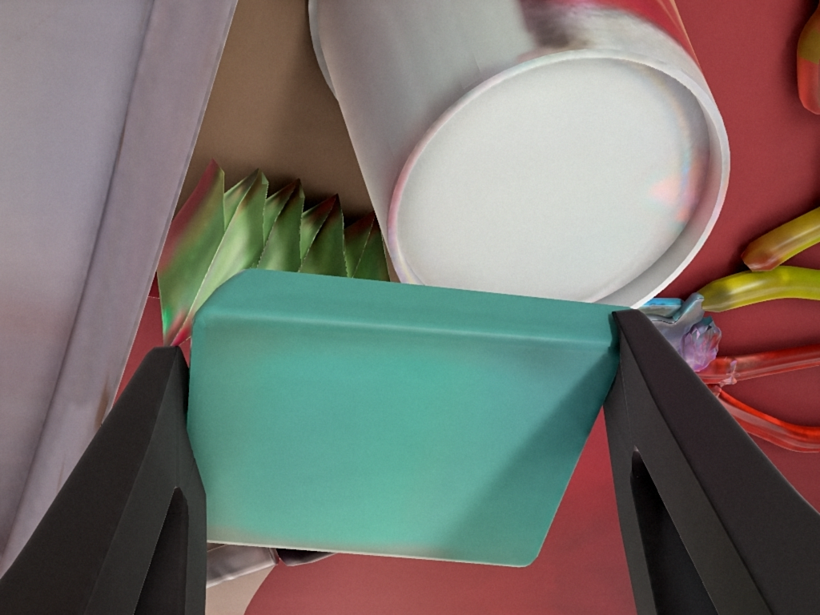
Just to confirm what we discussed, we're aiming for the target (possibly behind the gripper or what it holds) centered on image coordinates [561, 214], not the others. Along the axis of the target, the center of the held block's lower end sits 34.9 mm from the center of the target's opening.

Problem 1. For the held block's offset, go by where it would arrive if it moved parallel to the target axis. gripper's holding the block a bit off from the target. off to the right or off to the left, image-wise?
to the left
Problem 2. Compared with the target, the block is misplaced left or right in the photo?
Left
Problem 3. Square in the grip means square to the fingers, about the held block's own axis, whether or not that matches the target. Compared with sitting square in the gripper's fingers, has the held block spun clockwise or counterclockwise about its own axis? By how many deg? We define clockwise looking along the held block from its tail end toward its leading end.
clockwise, 13°
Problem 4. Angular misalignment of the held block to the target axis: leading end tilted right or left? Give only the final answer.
right
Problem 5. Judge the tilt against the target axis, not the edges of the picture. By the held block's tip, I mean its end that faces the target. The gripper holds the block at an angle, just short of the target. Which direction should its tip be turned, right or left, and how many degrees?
Left, 6 degrees
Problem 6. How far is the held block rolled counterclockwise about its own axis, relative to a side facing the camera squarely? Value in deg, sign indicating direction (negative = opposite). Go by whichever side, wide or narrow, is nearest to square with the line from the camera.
-13
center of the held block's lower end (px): [410, 409]
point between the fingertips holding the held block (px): [399, 359]
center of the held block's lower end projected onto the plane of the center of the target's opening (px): [372, 237]
